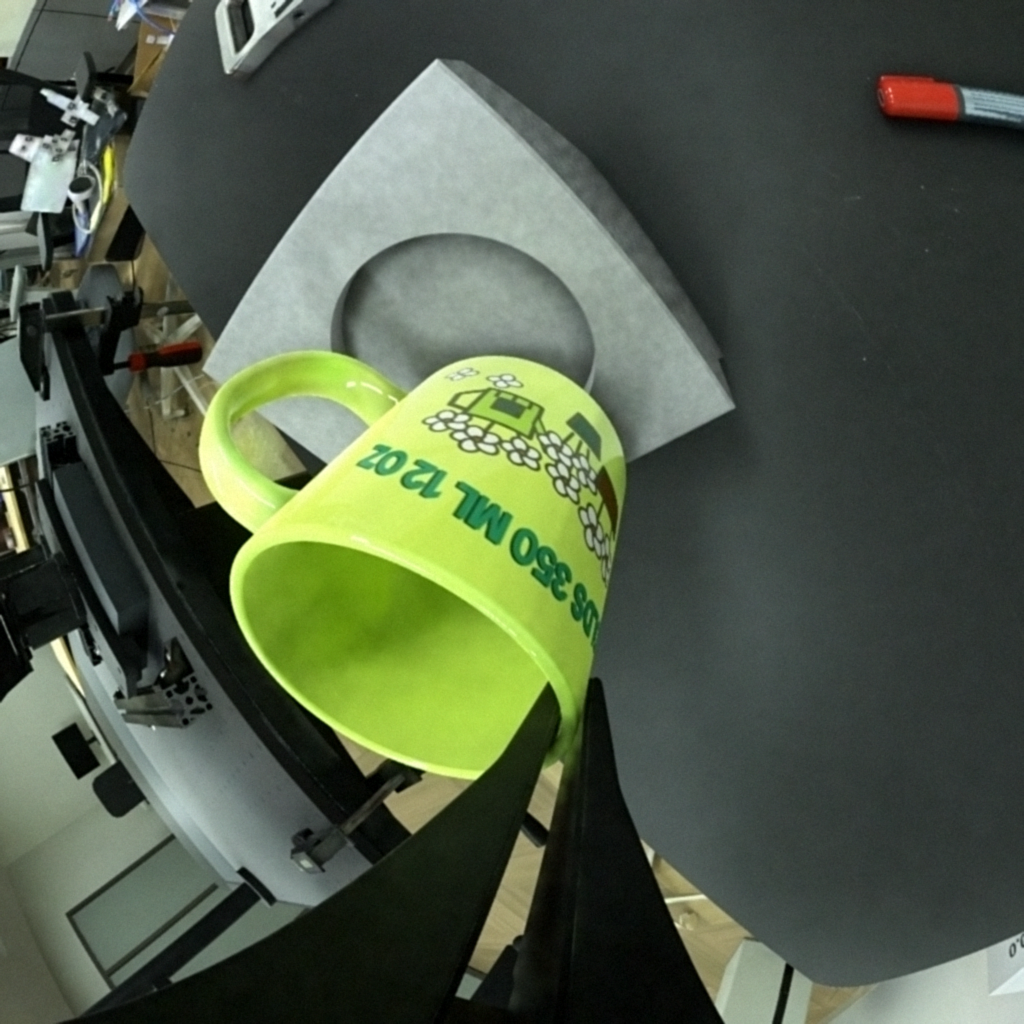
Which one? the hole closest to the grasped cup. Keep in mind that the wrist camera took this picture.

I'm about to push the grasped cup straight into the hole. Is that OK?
No. Tilt the grasped cup's back end 12° right and 10° away from the camera, pivoting on its leading end. Move the grasped cup 25.5 mm left and 30.7 mm toward the camera. Then slide it straight in.
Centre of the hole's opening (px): (457, 362)
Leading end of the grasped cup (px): (507, 467)
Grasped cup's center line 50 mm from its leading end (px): (456, 557)
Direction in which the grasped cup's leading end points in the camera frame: [0.28, -0.57, 0.78]
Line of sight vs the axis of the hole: 34°
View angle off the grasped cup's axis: 35°
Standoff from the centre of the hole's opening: 11.2 mm
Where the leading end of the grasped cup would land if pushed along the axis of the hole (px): (511, 446)
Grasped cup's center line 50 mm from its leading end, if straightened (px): (486, 587)
